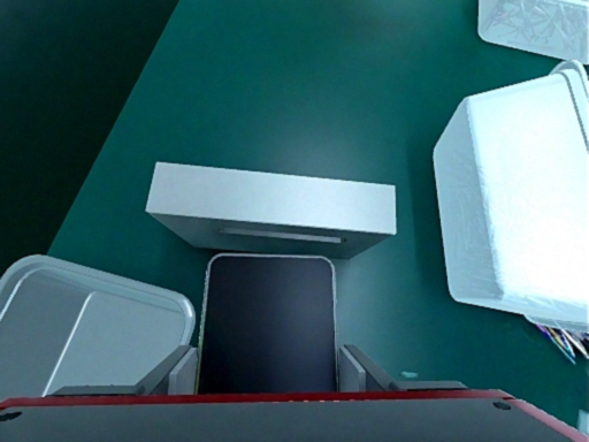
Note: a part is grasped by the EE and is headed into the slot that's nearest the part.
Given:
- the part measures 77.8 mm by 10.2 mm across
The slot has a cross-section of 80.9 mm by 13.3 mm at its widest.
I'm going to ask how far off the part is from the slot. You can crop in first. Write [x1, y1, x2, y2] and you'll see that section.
[170, 142, 470, 442]
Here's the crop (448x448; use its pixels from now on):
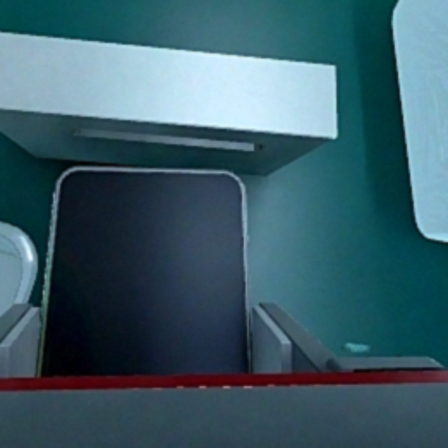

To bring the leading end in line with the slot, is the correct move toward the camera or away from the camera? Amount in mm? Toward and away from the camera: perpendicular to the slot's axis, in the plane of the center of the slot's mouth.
Hard to tell from this view: probably between 16.0 mm toward and 2.0 mm toward. A closer look or another angle would help.

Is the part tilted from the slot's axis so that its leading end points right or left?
left

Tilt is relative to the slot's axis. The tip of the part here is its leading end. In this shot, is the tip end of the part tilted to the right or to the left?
It's tilted to the left.

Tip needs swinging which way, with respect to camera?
Toward the camera.
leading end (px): (152, 168)
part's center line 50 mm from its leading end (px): (148, 297)
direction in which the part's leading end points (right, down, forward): [0.00, -0.94, 0.34]

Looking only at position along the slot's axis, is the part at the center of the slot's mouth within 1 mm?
no
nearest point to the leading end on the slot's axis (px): (166, 168)
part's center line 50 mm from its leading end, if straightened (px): (140, 296)
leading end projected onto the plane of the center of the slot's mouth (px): (155, 141)
